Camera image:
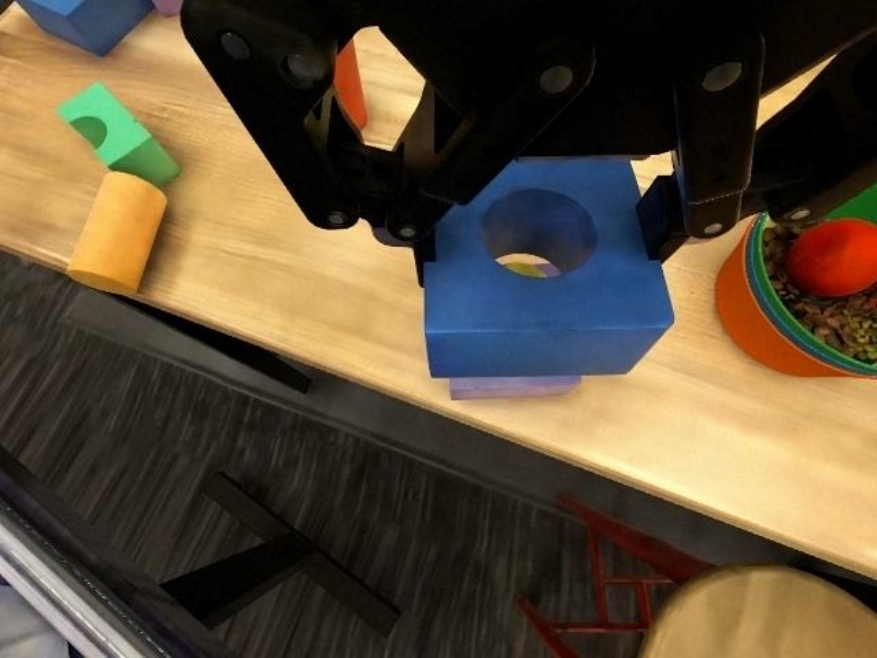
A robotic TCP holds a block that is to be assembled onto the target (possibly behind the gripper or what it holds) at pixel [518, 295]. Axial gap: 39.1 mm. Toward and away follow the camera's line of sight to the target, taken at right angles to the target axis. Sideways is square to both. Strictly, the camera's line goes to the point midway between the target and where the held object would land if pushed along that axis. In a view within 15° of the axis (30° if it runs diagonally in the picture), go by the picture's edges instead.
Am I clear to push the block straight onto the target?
No. Swing the block's top 4° right and 8° closer to the camera, pivoting on its bottom. Move the block 15.5 mm farther from the camera. Then push it straight on.
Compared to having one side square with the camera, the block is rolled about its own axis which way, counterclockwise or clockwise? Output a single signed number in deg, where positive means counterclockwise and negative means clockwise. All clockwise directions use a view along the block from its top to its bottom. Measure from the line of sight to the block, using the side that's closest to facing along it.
+18
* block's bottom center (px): (521, 290)
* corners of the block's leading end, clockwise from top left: (430, 222), (597, 218), (634, 375), (429, 379)
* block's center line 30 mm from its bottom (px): (533, 244)
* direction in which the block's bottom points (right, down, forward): [0.03, 0.46, 0.89]
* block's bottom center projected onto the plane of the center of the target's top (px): (509, 322)
